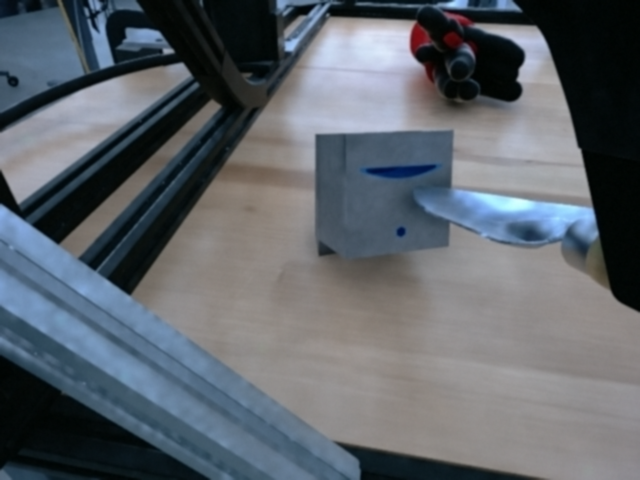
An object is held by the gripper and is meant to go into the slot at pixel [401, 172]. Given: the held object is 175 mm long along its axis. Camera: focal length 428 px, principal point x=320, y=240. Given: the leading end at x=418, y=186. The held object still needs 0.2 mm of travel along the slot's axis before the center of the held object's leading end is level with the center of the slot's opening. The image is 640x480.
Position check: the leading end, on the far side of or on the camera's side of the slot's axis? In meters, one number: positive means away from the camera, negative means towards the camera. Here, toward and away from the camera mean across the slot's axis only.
0.0090

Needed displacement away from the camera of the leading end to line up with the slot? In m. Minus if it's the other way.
-0.0090

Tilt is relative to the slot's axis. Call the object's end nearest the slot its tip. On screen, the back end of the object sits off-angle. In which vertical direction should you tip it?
Up

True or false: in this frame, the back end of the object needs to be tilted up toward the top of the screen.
True

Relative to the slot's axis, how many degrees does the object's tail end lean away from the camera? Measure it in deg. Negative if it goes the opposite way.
3

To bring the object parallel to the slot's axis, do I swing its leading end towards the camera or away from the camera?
Away

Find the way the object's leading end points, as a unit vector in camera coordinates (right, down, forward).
[-0.33, -0.34, 0.88]

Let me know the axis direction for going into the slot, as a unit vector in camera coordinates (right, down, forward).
[-0.31, -0.22, 0.93]

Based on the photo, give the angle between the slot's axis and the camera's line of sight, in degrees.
29°

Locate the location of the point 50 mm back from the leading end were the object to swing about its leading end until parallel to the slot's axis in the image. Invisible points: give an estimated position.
x=502, y=203

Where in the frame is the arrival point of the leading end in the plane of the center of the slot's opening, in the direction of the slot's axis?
x=418, y=186

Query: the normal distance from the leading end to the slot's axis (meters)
0.0101 m
